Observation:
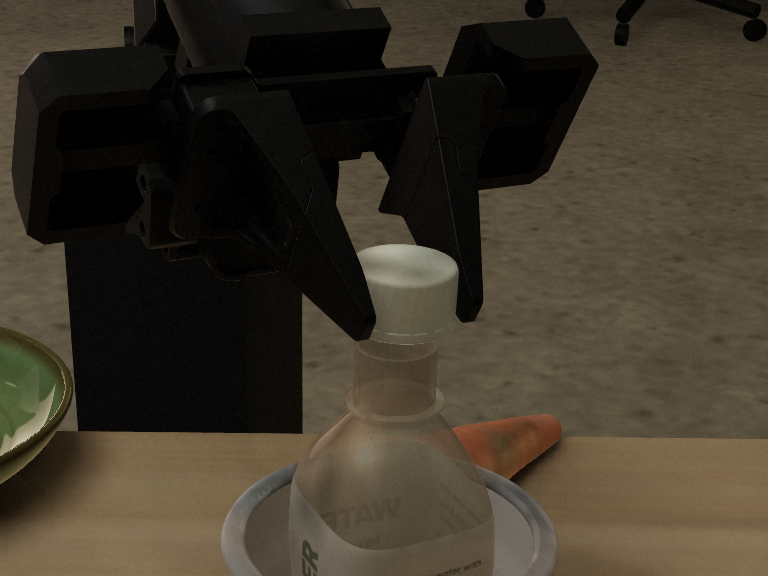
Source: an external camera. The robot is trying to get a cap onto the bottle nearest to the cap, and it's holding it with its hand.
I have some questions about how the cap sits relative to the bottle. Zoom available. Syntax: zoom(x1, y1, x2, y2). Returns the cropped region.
zoom(310, 250, 490, 430)
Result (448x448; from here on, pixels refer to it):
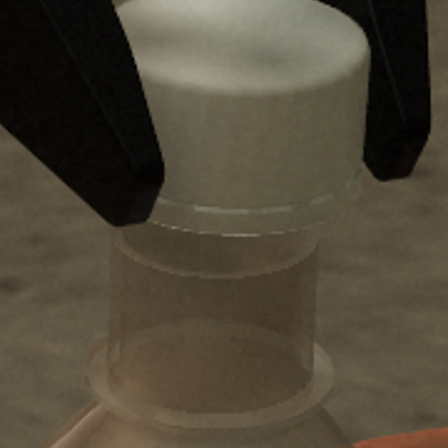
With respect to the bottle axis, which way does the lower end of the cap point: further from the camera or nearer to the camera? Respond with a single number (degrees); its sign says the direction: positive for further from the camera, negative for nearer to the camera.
0
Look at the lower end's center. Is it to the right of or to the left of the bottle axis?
right
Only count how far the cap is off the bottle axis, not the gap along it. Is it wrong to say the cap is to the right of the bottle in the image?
No
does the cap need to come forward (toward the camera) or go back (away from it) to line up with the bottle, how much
forward, 6.7 mm
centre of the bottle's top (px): (214, 231)
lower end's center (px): (225, 178)
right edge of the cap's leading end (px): (360, 185)
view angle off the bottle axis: 65°
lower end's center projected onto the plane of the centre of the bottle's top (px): (225, 208)
